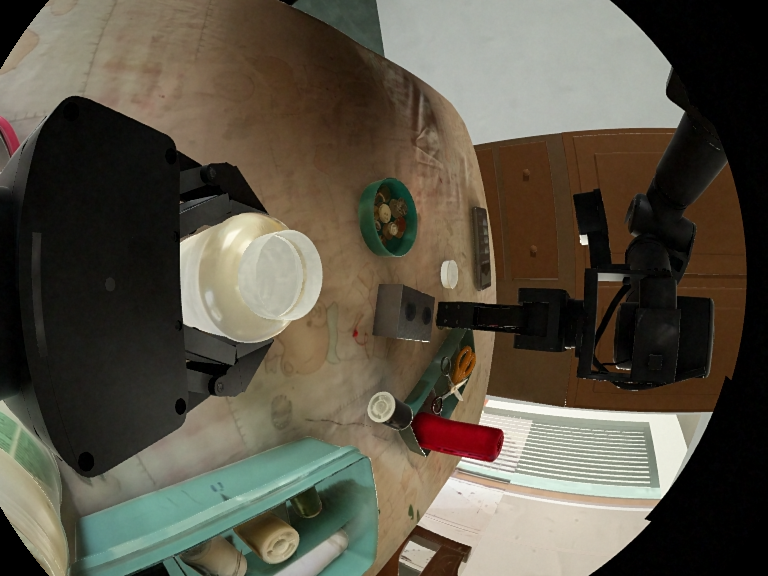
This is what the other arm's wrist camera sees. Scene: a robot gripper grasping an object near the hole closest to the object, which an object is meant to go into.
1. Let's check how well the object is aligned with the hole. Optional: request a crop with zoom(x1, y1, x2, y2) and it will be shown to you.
zoom(390, 280, 490, 380)
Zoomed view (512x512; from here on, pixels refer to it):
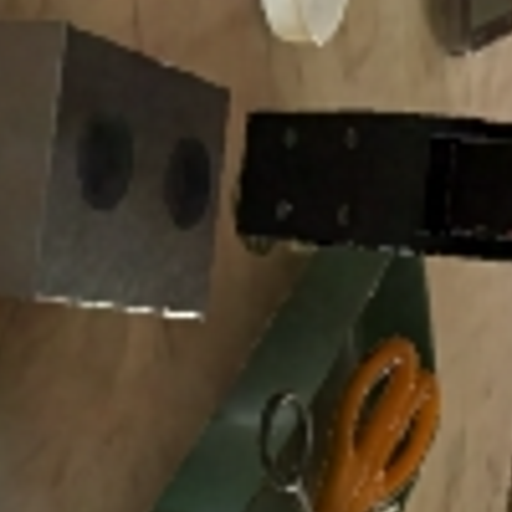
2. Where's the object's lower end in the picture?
(255, 210)
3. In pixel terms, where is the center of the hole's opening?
(188, 182)
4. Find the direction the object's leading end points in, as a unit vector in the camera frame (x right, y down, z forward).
[-0.78, 0.15, 0.61]
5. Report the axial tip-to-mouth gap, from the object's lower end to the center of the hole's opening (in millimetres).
17.2 mm
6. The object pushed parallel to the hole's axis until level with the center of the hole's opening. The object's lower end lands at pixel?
(186, 205)
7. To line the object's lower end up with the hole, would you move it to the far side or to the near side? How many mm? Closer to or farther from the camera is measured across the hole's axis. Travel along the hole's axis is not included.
Can't tell exactly from this view: somewhere between 6.0 mm to the near side and 5.0 mm to the far side. I'd look again from closer, or from another side.
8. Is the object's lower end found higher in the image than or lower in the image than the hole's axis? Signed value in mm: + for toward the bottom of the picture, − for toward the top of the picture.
+5.3
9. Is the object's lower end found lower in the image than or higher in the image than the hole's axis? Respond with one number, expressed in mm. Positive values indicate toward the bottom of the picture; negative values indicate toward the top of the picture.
+5.3
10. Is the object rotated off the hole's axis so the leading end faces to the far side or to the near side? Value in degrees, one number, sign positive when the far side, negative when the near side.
+3.5
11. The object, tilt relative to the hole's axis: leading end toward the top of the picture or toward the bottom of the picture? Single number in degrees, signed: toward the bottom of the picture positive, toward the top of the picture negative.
+8.7
